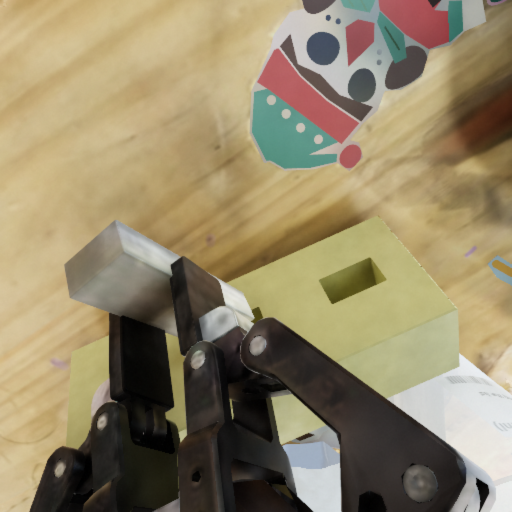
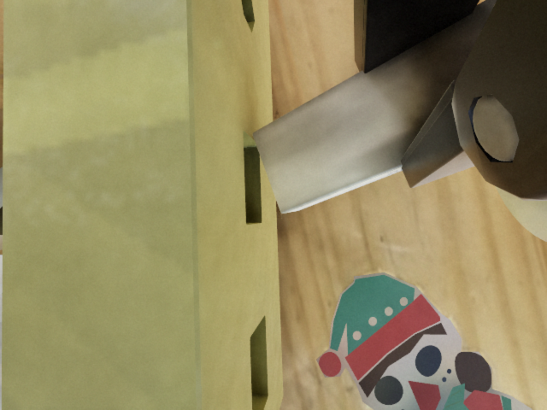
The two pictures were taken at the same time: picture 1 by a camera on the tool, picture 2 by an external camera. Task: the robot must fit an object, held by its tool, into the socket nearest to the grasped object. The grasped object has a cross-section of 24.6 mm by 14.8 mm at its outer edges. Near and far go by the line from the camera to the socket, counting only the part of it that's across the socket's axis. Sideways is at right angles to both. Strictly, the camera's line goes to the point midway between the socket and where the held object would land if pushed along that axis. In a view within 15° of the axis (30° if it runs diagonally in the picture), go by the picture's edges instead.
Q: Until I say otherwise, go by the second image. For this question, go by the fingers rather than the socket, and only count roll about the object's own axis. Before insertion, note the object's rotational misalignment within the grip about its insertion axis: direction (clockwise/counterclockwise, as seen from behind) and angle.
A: Counterclockwise, 4°
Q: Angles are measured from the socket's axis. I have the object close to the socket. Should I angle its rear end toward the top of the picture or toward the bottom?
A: Bottom
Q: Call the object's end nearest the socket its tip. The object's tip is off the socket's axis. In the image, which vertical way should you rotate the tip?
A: Up
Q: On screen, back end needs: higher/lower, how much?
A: Lower, 19°
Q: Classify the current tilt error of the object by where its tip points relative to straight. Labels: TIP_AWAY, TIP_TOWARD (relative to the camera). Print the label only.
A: TIP_AWAY
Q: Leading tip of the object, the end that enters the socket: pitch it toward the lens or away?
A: Toward the lens
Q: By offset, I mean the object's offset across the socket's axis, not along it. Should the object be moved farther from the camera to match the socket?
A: No
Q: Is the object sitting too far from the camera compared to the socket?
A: Yes
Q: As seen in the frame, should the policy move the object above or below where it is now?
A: Below
